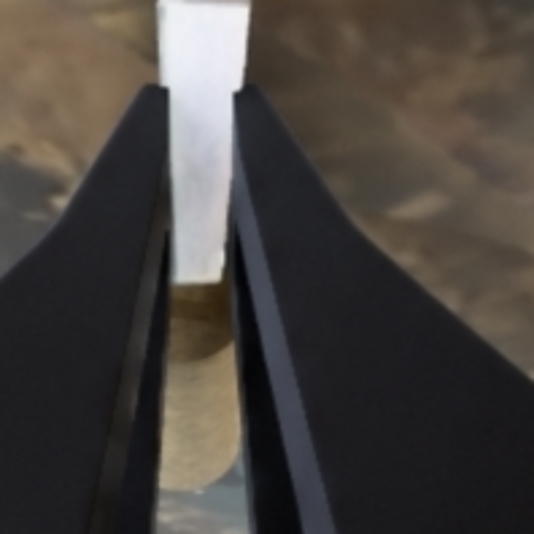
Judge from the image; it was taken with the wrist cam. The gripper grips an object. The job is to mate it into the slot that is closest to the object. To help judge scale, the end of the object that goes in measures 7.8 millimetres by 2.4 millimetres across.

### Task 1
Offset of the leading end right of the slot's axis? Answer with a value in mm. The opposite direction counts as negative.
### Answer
2.3
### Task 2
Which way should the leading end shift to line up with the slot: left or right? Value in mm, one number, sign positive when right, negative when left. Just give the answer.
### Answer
-2.3
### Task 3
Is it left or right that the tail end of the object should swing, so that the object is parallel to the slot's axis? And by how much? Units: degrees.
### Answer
1° left
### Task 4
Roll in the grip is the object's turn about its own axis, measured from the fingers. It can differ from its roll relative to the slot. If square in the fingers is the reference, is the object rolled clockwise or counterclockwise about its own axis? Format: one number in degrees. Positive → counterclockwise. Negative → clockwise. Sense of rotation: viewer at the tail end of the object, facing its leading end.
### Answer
-9
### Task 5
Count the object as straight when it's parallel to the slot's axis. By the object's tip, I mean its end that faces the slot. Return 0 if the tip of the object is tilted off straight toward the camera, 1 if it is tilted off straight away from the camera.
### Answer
0
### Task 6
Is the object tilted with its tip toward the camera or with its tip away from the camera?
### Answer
It's tilted 12° with its tip toward the camera.
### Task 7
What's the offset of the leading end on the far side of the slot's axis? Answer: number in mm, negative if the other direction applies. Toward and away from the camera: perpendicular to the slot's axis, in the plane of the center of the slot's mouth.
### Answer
0.2
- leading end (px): (196, 281)
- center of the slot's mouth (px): (176, 308)
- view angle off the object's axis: 49°
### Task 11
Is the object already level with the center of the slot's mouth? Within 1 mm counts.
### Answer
no
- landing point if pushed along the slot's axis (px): (195, 307)
